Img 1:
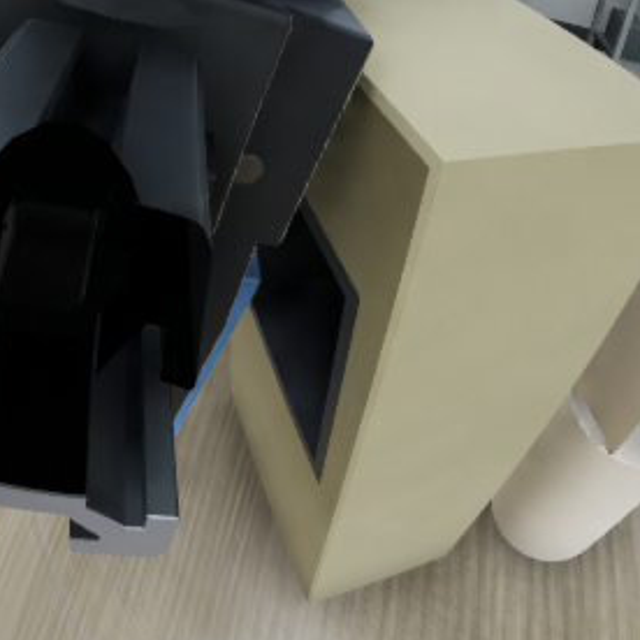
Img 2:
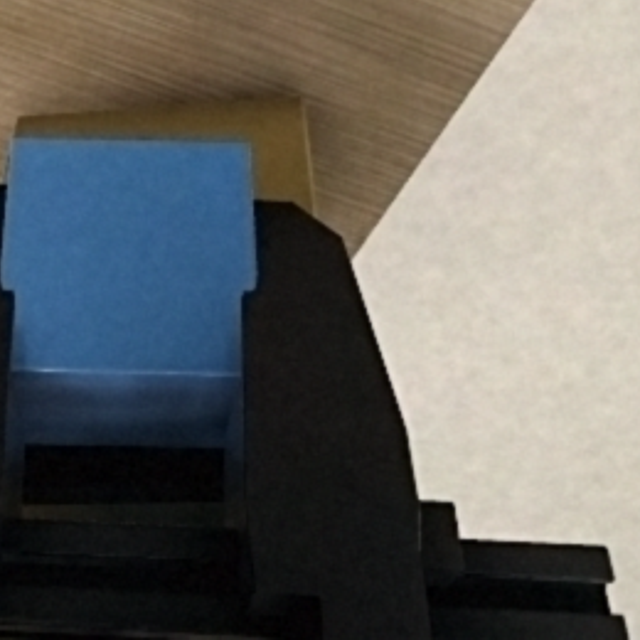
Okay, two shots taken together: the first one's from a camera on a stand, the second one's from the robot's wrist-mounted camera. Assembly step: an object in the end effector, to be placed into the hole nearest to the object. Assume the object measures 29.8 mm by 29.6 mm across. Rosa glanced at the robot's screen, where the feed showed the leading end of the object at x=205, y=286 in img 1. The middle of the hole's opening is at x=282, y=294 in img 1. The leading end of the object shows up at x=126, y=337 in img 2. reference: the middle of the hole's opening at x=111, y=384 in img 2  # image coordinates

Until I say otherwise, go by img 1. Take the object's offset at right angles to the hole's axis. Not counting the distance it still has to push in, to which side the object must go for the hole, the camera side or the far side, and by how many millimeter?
To the camera side, 2.3 mm.
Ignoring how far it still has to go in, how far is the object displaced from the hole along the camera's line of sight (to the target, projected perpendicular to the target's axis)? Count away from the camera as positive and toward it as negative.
+2.3 mm
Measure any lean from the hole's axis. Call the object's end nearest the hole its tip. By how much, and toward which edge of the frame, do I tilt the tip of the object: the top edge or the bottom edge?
23° toward the top edge
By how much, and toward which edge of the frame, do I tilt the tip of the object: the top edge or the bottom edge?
23° toward the top edge
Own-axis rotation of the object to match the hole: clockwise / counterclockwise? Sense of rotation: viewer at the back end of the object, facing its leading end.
Clockwise
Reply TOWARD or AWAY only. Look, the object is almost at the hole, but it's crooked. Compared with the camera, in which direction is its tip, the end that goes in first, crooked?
AWAY
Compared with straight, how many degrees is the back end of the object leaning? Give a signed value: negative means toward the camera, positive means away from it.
-10°
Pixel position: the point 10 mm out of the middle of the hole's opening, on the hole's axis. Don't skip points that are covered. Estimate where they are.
x=209, y=307
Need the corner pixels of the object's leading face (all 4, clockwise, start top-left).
x=239, y=141, x=264, y=281, x=175, y=439, x=171, y=289
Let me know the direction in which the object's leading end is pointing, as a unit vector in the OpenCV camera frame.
[0.85, 0.27, 0.45]
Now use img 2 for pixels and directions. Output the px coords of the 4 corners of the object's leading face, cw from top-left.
x=27, y=238, x=228, y=241, x=237, y=449, x=12, y=444
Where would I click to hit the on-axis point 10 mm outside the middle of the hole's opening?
x=100, y=336
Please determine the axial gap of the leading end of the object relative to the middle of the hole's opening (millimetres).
9.7
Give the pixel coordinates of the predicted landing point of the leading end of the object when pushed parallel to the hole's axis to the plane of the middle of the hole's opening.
x=136, y=384
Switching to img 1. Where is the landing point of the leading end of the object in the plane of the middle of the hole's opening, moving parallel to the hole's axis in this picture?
x=275, y=274
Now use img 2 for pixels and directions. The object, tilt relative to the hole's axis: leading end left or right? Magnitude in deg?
4 degrees left
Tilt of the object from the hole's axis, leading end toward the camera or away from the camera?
Away
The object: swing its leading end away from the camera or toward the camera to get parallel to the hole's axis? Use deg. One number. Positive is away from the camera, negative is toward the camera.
-24
